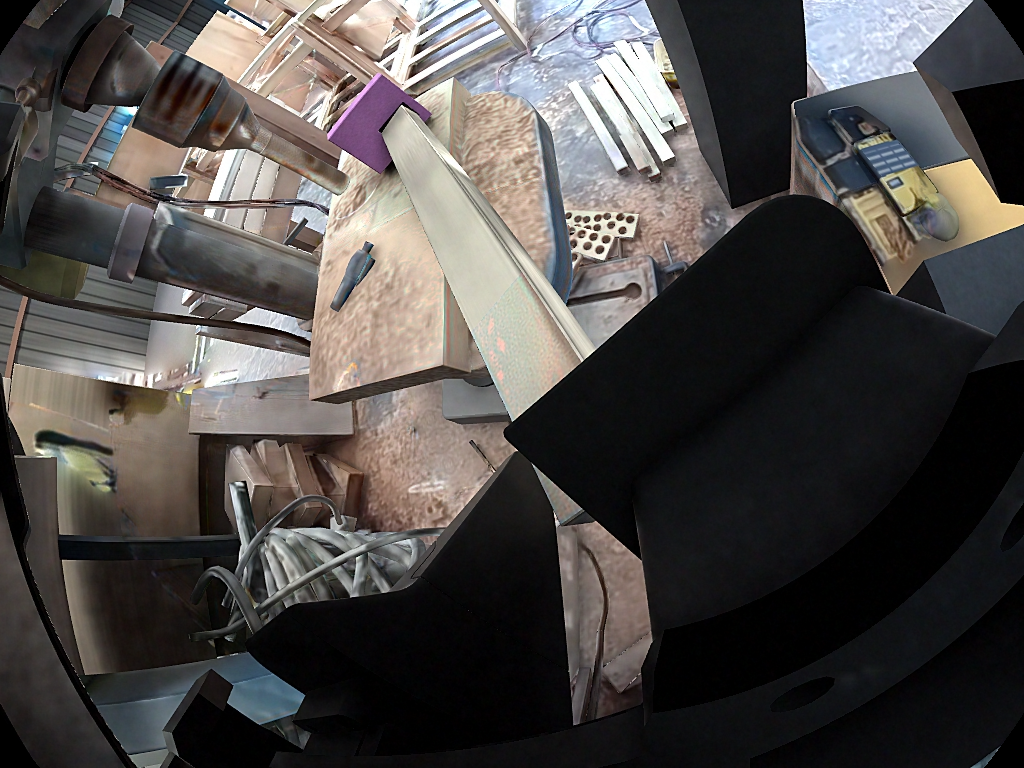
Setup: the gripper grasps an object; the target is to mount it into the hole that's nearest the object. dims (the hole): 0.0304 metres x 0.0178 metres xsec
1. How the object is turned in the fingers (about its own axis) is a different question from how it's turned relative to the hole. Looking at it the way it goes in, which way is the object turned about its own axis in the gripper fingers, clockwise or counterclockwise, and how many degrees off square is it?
7° counterclockwise

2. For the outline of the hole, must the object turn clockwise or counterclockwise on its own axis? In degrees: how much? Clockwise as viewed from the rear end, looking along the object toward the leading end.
Clockwise, 7 degrees

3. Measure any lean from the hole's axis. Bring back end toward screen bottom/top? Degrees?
Toward screen top, 4°

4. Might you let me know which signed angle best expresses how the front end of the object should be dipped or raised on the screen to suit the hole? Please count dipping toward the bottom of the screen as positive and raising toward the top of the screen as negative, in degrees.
+4°
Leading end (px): [398, 123]

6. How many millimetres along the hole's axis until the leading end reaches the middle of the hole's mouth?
Can't tell exactly from nearly end-on: probably 0 to 16 mm. A side view would help.
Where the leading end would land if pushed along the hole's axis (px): [398, 123]
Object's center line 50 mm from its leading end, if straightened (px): [411, 135]
